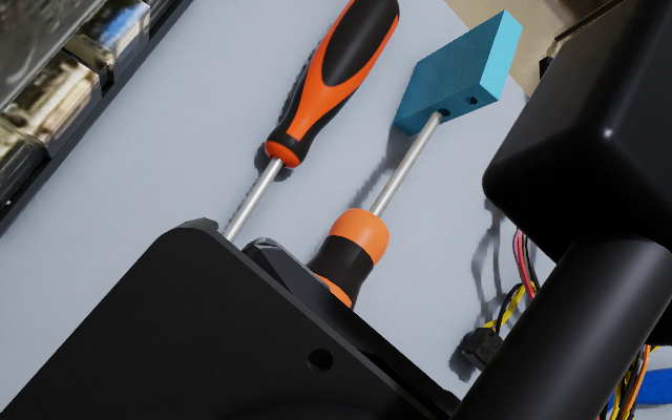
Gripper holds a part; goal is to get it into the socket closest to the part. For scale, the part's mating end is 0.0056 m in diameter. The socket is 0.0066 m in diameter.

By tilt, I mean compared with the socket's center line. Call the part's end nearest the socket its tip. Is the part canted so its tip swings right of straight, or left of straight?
Right

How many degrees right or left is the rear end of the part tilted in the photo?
9° left.

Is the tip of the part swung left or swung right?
It's swung right.

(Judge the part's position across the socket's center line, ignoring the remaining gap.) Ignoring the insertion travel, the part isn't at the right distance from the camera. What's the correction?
Move it farther from the camera.

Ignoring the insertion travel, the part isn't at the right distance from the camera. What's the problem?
It's too close to the camera.

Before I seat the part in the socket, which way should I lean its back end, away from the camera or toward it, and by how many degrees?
Away from the camera, by 14 degrees.

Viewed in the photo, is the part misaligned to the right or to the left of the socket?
Left

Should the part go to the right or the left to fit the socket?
It should go to the right.
